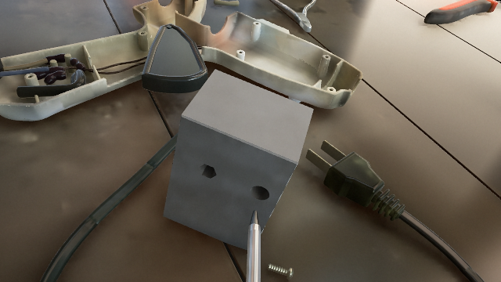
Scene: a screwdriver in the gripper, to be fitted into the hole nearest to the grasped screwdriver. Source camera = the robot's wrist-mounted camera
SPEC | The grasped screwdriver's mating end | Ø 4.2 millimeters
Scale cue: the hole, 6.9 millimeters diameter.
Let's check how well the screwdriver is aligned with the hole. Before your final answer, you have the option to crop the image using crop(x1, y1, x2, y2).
crop(180, 142, 320, 282)
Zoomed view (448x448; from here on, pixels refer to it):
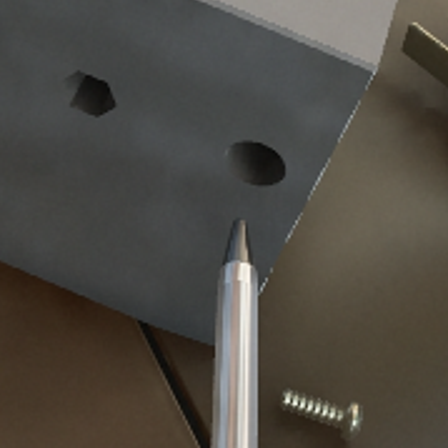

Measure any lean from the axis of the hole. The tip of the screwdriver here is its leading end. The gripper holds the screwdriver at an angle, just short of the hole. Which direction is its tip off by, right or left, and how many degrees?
Left, 15 degrees

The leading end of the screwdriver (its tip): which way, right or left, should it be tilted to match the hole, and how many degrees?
Right, 15°

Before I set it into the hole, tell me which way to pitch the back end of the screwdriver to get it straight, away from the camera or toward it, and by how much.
Away from the camera by 4°

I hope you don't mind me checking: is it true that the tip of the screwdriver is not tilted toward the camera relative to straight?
Yes

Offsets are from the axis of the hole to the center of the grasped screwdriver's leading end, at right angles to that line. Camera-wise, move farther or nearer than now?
Nearer

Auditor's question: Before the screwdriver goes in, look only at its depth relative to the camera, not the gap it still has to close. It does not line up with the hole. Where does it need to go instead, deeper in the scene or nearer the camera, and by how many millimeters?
Nearer the camera, 5.0 mm
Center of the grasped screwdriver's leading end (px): (239, 221)
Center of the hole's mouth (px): (255, 164)
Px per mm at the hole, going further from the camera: 6.1
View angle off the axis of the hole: 49 degrees
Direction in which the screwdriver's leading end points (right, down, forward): [0.02, -0.63, 0.78]
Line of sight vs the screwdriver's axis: 50 degrees
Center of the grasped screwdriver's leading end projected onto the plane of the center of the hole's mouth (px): (249, 193)
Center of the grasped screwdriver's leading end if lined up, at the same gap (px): (244, 192)
